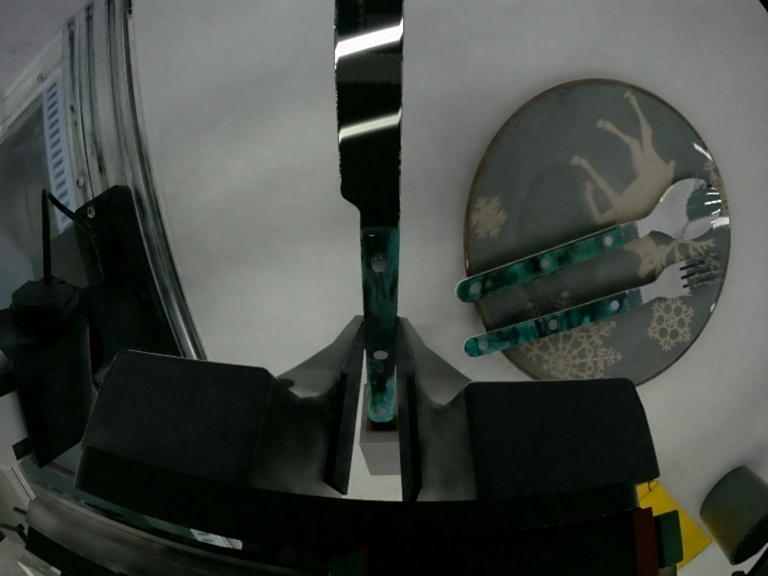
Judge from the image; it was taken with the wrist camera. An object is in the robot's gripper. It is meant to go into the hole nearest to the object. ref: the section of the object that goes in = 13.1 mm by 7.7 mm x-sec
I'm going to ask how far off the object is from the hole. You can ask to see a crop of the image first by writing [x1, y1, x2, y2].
[330, 350, 440, 460]
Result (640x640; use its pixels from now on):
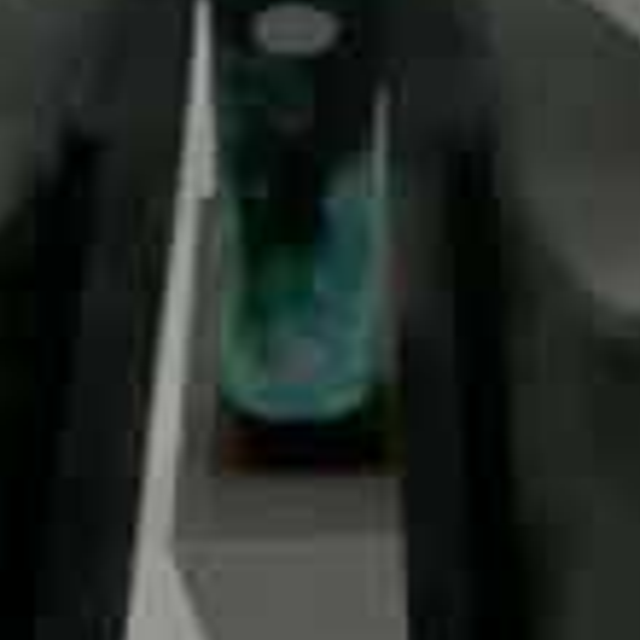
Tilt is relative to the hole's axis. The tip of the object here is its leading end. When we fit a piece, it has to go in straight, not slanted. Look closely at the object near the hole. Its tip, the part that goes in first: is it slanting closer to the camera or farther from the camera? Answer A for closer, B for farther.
B
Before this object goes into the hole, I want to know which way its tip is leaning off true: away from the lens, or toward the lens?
Away from the lens
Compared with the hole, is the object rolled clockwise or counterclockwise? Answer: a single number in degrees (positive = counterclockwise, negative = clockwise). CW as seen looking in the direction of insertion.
1.3
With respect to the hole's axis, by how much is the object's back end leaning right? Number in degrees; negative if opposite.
5.9
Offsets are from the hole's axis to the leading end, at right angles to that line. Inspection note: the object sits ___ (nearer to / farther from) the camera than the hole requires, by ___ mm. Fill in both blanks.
Farther from, 1.2 mm
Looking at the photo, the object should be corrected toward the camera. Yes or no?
Yes
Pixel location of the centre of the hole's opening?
(309, 428)
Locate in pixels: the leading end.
(298, 388)
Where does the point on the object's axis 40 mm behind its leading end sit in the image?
(296, 143)
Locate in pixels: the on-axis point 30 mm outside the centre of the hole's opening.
(267, 245)
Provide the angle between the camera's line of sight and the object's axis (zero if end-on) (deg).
29.0 deg
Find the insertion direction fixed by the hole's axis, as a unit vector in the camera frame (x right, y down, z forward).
[0.11, 0.79, 0.61]
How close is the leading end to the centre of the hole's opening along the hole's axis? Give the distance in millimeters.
5.4 mm
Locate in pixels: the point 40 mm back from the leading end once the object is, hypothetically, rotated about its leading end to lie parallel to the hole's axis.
(238, 119)
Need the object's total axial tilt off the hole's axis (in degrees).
7.7 deg
